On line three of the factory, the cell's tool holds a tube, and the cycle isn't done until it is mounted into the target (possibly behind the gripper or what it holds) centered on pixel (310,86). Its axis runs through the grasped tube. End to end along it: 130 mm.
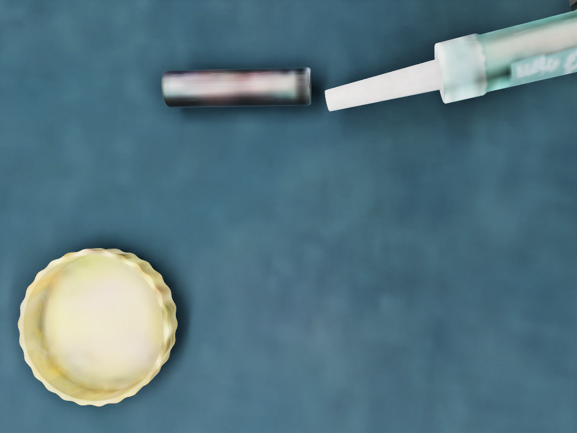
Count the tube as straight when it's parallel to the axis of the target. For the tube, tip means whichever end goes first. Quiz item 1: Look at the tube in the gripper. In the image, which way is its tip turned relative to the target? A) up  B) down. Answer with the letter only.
B

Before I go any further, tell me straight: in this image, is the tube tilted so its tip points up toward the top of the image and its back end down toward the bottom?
No

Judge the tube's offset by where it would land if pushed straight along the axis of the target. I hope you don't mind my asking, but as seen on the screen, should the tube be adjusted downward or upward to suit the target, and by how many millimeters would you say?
Upward, 4.1 mm

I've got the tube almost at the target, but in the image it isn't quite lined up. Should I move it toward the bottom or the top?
top

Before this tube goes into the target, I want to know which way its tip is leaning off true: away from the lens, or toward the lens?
Away from the lens
